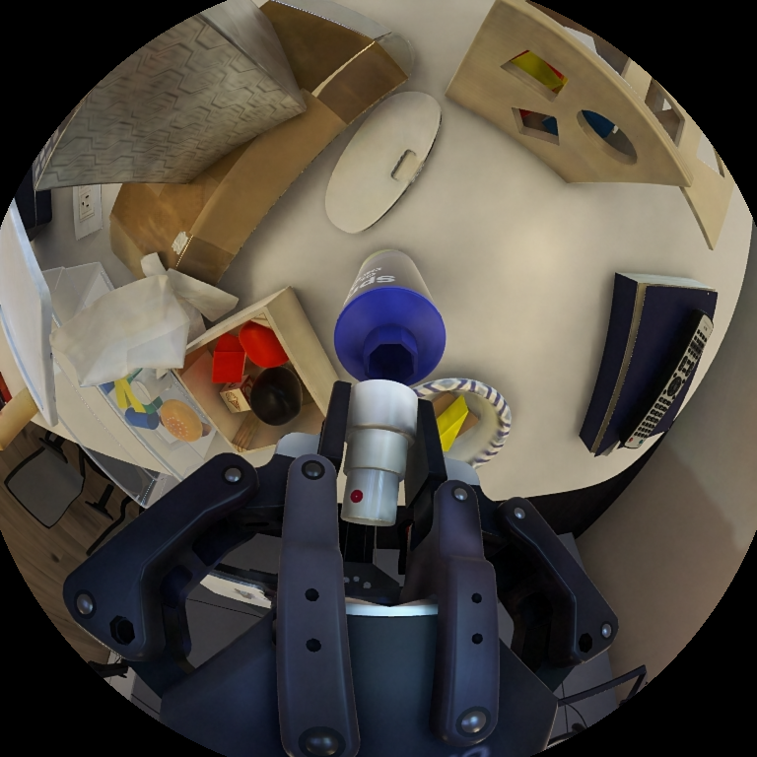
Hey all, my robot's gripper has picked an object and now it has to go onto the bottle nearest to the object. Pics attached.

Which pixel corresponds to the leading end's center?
(382, 399)

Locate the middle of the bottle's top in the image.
(390, 365)

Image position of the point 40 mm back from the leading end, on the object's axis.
(371, 502)

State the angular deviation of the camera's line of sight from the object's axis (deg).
59°

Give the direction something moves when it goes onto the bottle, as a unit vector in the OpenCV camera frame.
[0.03, -0.54, 0.84]

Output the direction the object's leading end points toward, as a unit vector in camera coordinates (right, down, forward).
[0.10, -0.81, 0.58]

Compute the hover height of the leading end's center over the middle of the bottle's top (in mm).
7 mm

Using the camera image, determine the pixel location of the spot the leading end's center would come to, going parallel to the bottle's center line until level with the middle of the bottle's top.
(382, 389)

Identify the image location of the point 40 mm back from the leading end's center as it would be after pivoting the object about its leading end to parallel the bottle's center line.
(380, 484)

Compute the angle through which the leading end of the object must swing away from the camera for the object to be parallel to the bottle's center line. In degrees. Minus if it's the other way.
22

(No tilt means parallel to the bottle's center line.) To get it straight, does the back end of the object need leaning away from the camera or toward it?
Toward the camera

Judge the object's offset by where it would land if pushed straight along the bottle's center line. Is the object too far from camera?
Yes
